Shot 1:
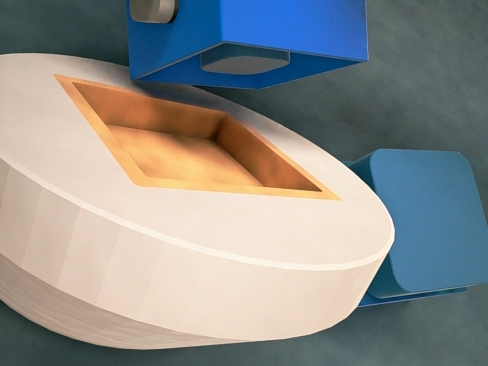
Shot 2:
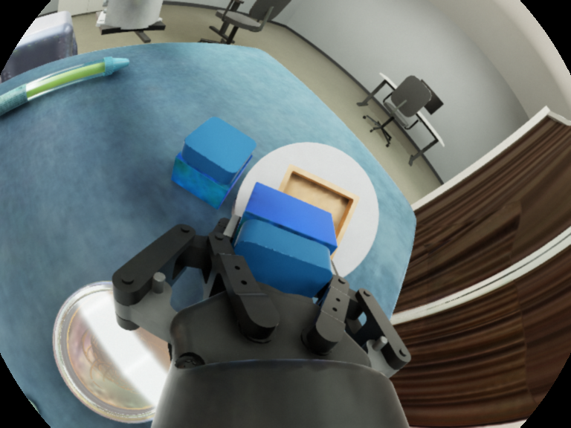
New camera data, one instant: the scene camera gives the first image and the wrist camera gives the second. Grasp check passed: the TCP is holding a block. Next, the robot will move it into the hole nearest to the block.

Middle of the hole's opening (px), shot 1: (196,136)
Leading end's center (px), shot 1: (245,71)
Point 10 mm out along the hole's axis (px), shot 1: (206,107)
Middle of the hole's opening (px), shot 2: (310,216)
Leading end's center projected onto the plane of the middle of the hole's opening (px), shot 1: (225,123)
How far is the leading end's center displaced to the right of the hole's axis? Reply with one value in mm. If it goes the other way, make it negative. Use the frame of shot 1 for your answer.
7.9
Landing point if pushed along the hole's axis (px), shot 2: (278,224)
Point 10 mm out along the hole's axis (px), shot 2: (312,217)
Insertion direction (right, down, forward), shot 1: [-0.36, 0.86, 0.35]
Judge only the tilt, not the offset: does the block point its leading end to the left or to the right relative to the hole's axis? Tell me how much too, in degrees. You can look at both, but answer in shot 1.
24° right
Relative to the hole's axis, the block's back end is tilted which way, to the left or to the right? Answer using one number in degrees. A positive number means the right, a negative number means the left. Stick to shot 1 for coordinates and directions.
-24
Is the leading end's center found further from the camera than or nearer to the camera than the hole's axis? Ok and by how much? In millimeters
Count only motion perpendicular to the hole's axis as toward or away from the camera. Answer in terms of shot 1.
28.4 mm further
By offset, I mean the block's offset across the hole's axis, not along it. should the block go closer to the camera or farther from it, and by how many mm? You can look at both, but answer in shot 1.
closer to the camera, 28.4 mm
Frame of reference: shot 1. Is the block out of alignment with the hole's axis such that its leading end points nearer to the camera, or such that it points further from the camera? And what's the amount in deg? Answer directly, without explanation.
22° nearer
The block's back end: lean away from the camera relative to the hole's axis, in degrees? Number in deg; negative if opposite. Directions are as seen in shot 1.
22
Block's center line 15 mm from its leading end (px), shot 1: (243,29)
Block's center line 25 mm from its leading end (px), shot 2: (276,249)
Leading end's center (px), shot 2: (278,227)
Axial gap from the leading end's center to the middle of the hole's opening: 20.7 mm
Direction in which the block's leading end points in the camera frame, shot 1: [0.05, 1.00, 0.02]
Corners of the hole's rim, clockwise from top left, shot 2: (292,170), (354,199), (326,261), (264,234)
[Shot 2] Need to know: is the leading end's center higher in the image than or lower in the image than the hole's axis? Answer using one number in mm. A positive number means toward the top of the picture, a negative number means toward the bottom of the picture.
-7.1
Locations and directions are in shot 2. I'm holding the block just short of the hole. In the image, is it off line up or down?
down
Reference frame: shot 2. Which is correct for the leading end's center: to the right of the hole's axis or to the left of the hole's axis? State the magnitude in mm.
28.6 mm left
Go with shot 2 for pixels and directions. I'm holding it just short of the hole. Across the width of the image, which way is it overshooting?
To the left.
